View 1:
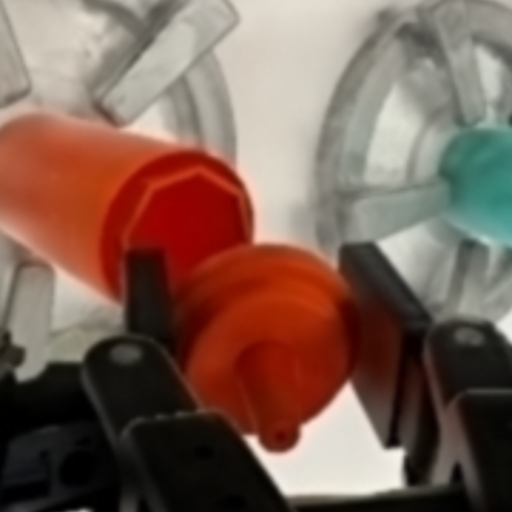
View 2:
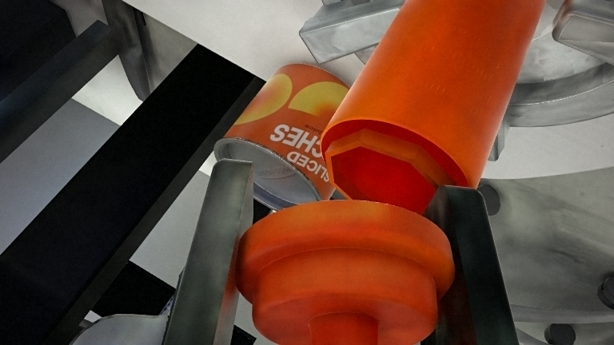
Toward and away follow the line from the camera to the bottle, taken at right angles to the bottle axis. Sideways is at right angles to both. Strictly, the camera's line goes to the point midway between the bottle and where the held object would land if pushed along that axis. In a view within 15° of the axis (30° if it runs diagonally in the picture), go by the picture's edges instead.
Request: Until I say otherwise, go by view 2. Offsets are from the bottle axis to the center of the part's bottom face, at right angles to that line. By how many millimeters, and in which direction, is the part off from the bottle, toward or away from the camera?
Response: 12 mm toward the camera
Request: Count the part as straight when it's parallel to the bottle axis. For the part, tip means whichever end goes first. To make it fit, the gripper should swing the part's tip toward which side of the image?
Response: Right
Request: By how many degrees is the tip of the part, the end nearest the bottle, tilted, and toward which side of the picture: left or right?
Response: 25° to the left
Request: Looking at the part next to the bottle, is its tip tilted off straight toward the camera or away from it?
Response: Its tip is tilted off away from the camera.
